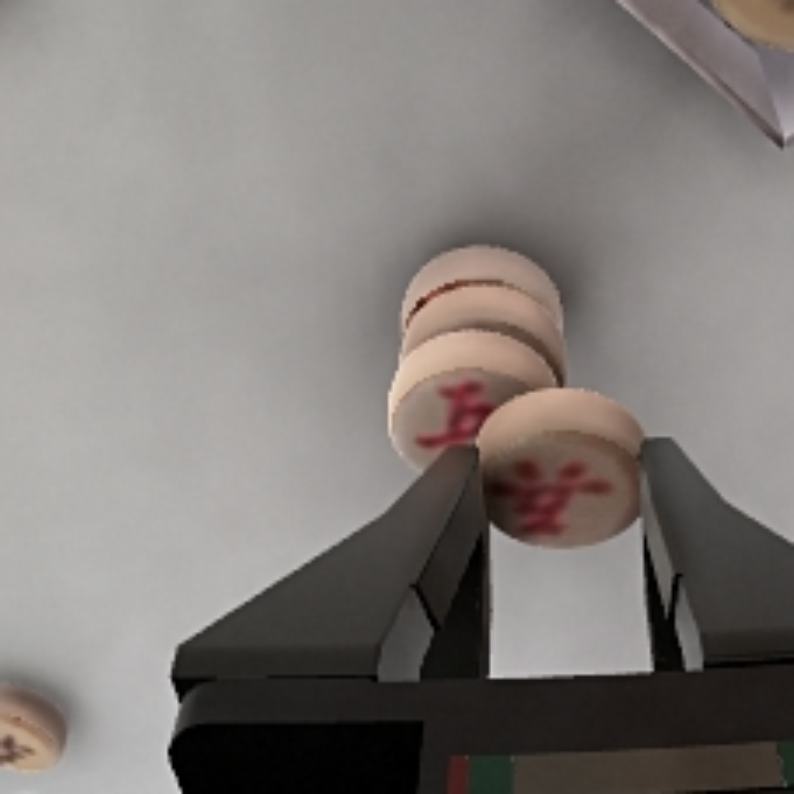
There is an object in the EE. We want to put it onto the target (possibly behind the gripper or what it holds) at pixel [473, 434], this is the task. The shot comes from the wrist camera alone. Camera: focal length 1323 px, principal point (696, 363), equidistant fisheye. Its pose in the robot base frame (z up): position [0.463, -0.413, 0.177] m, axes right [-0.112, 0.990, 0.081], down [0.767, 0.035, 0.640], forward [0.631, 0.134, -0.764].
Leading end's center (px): (562, 447)
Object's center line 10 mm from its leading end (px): (562, 495)
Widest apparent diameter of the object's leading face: 173 px
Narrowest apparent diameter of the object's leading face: 123 px
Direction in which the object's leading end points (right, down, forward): [-0.08, -0.66, 0.75]
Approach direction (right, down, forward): [-0.08, -0.64, 0.76]
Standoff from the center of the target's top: 2.6 mm
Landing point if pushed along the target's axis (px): (562, 435)
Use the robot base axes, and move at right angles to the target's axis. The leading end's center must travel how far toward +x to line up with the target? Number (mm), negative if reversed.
0.3
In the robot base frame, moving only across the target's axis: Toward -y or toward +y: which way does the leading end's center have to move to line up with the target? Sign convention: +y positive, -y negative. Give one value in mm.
-13.5
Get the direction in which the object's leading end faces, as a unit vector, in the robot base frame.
[-0.02, 0.00, -1.00]
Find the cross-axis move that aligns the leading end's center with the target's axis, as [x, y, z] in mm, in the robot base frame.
[0.3, -13.5, 0.0]
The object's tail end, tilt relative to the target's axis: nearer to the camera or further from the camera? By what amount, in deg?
Further, 1°
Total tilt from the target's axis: 1°
